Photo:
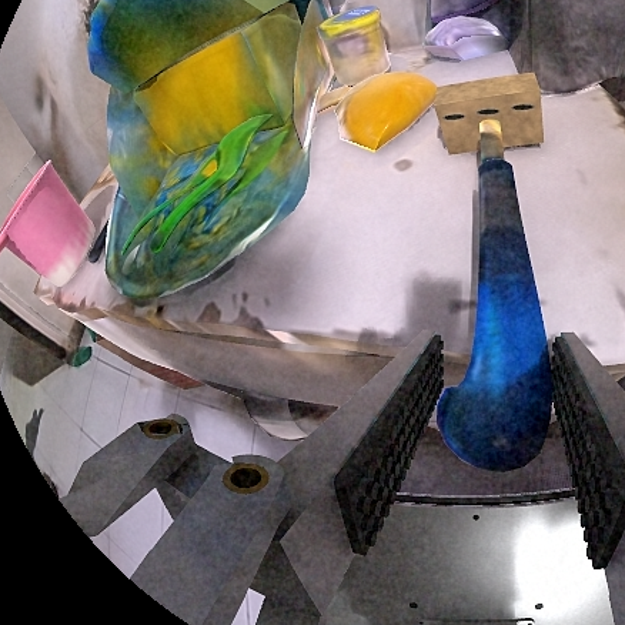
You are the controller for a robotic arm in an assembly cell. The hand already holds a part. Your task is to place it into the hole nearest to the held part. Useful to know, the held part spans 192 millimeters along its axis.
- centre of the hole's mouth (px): (488, 111)
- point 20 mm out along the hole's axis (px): (489, 127)
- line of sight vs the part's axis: 30.1°
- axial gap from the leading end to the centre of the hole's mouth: 17 mm
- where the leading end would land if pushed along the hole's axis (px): (488, 106)
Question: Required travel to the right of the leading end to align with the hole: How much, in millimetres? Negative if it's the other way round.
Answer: 0
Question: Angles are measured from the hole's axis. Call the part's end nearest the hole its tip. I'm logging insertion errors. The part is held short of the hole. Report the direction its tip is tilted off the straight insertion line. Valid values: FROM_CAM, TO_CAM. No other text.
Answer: FROM_CAM
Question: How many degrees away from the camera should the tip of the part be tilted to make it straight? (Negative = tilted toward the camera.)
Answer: -3.2°
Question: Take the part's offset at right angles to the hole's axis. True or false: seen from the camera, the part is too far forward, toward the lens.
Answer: True
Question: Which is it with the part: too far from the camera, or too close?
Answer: Too close to the camera, 5 mm.
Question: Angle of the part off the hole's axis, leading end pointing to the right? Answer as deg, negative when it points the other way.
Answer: -0.8
